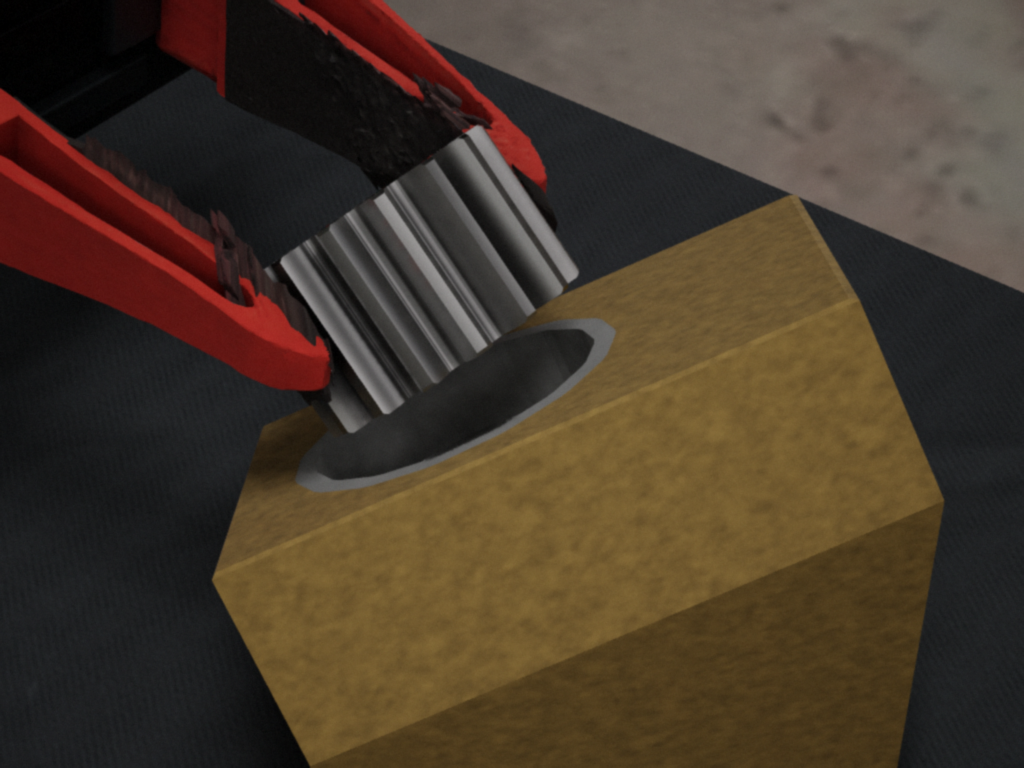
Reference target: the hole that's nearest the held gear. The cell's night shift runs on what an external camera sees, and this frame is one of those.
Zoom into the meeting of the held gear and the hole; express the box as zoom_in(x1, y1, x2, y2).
zoom_in(130, 40, 720, 630)
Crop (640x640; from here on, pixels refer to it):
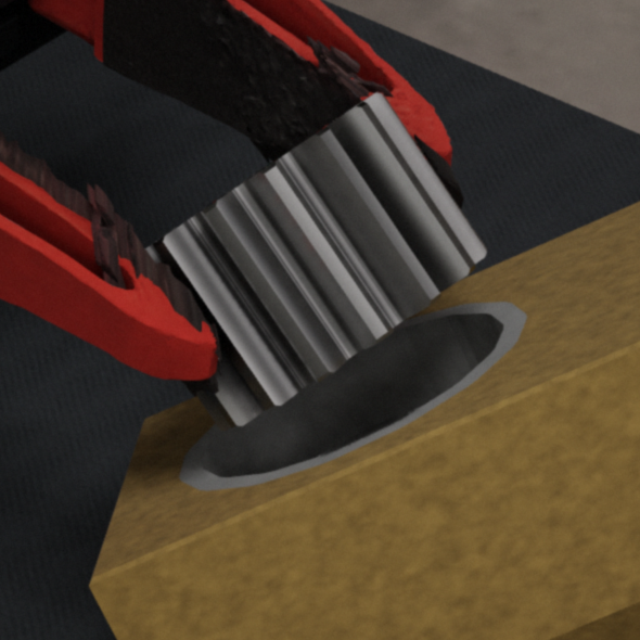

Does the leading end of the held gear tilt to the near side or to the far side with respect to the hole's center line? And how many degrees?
Near side, 9.2°

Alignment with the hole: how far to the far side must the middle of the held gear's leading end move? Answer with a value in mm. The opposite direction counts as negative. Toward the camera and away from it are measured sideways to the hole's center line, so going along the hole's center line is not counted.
2

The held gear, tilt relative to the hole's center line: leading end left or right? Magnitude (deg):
Right, 8.5°

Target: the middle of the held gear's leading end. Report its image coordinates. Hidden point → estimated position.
(355, 341)

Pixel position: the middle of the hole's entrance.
(351, 392)

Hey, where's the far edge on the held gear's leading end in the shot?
(352, 328)

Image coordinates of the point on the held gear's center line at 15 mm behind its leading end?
(291, 247)

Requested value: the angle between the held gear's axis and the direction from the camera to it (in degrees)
85.2°

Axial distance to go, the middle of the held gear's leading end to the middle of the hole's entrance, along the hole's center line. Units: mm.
7 mm

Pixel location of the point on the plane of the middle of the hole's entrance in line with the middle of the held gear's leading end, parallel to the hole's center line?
(376, 384)

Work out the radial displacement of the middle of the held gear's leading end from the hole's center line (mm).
4 mm
